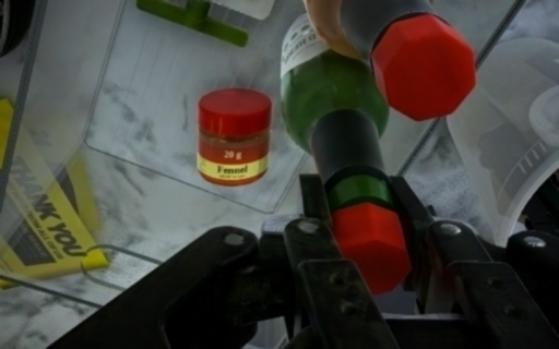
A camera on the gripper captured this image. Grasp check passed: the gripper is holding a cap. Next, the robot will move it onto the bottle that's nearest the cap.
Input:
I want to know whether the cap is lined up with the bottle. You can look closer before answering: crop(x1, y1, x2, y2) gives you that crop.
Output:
crop(300, 160, 430, 290)
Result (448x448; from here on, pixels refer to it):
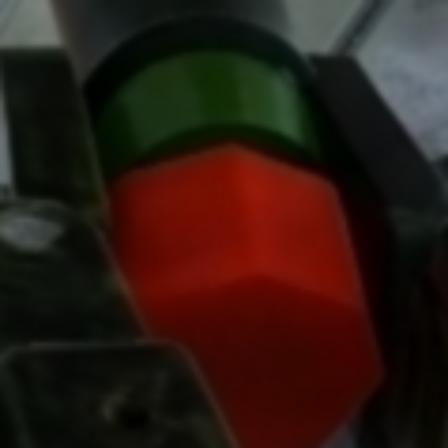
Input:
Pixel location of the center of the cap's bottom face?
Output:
[210, 255]
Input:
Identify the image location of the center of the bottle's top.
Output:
[219, 218]
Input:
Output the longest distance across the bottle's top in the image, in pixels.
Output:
231 px
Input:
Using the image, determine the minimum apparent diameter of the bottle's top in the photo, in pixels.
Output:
180 px
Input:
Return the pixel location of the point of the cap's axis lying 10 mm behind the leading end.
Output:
[229, 340]
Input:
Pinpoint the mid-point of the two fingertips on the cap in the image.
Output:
[163, 145]
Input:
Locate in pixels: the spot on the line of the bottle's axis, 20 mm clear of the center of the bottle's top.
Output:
[258, 374]
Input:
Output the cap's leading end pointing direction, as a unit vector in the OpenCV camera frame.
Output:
[-0.02, -0.59, 0.81]
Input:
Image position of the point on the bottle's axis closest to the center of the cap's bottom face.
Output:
[226, 247]
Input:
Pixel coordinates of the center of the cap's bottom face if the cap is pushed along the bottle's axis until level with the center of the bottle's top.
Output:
[203, 226]
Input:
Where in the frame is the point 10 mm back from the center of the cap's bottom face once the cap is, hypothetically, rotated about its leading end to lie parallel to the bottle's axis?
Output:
[228, 332]
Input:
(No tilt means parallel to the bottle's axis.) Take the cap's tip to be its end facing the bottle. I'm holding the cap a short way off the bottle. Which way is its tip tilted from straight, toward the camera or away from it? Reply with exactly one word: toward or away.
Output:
toward
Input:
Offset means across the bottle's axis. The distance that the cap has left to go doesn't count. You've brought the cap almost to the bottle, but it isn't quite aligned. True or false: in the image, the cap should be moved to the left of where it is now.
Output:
False
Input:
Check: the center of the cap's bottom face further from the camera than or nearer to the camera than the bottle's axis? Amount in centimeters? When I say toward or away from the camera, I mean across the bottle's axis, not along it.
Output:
Further, 0.05 cm
